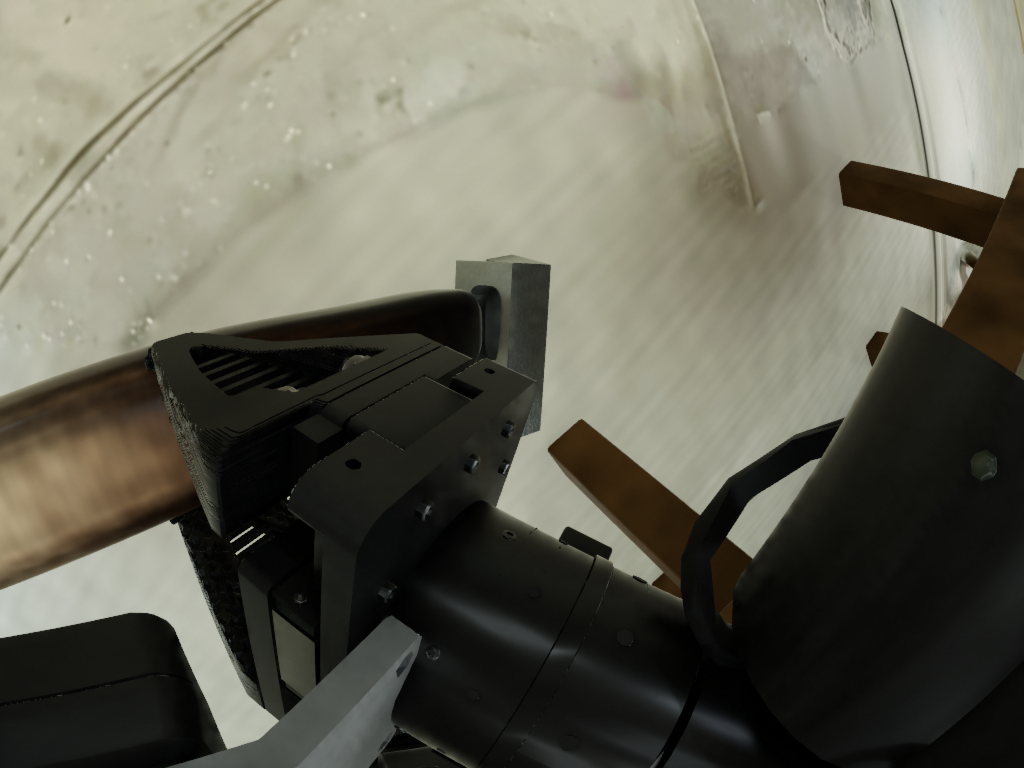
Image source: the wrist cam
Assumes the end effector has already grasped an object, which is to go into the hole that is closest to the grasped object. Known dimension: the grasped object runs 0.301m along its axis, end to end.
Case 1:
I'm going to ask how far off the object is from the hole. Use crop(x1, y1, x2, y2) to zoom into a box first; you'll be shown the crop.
crop(410, 260, 570, 420)
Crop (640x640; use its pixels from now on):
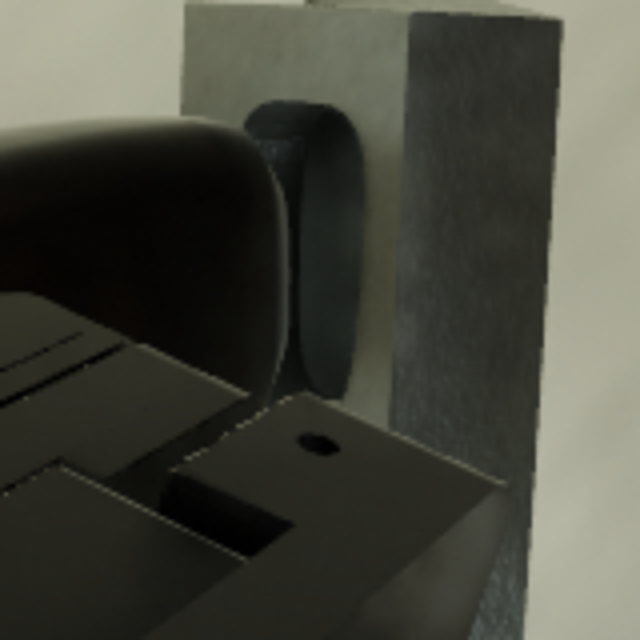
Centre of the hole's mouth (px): [292, 261]
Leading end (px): [245, 264]
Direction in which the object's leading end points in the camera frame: [0.55, -0.28, 0.79]
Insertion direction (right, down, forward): [0.66, -0.15, 0.73]
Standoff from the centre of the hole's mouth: 11 mm
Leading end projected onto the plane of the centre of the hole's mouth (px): [304, 259]
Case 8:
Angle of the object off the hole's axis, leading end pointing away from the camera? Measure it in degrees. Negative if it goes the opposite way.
7
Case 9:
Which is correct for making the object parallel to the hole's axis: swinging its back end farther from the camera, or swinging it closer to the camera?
Farther
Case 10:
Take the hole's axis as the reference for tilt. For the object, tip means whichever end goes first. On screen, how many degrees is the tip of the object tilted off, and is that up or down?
8°, up
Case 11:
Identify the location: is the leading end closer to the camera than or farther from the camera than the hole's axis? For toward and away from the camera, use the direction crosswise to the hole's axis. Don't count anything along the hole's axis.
Closer
